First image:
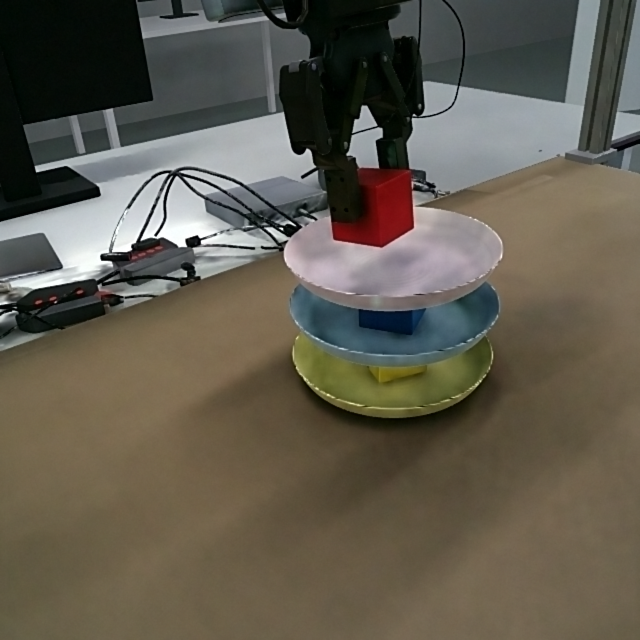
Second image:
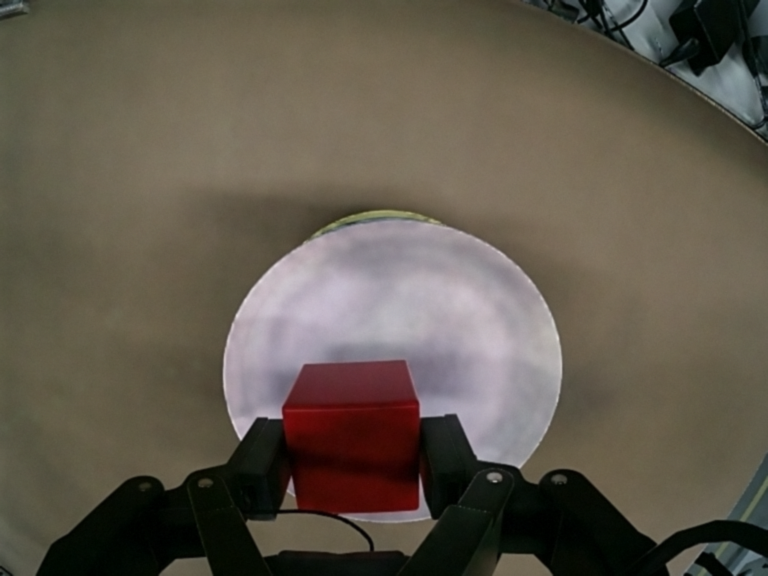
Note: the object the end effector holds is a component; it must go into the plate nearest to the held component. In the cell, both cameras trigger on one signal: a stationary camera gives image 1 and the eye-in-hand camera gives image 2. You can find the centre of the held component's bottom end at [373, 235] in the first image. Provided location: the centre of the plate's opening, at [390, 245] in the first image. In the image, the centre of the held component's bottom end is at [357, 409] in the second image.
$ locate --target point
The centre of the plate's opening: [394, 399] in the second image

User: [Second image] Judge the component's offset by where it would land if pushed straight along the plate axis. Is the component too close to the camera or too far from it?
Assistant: Too close

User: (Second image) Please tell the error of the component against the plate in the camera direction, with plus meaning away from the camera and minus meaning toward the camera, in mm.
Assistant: -3.8 mm

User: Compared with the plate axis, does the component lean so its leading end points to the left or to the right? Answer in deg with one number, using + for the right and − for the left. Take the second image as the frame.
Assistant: -1

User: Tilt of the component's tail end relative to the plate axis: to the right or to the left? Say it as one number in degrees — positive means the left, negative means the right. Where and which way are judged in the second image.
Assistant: -1

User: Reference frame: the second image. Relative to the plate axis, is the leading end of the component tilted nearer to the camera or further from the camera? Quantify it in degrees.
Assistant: 6° further

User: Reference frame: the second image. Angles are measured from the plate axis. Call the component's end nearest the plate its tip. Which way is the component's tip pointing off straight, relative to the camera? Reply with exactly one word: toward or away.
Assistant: away
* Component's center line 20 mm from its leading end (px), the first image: [371, 211]
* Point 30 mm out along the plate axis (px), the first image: [390, 212]
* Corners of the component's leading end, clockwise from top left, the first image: [332, 241], [366, 223], [415, 229], [382, 248]
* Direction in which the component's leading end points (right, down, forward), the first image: [0.12, 0.89, 0.44]
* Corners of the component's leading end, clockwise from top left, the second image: [302, 362], [406, 358], [408, 450], [312, 453]
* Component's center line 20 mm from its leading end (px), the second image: [356, 428]
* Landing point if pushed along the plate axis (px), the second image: [358, 393]
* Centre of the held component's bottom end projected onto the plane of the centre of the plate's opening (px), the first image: [374, 252]

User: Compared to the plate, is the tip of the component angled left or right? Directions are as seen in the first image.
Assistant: Right.

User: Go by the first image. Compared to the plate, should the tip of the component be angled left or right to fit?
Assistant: Left.

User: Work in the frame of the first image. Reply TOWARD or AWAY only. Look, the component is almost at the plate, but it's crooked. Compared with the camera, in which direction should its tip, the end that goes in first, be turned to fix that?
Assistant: AWAY

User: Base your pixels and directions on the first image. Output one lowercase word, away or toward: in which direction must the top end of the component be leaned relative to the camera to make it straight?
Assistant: toward

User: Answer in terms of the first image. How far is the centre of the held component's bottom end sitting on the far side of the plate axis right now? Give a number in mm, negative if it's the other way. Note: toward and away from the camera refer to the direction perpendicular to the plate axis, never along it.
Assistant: -13.5

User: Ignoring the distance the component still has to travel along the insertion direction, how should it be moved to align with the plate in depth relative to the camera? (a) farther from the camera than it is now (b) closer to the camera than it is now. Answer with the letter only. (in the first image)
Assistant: a
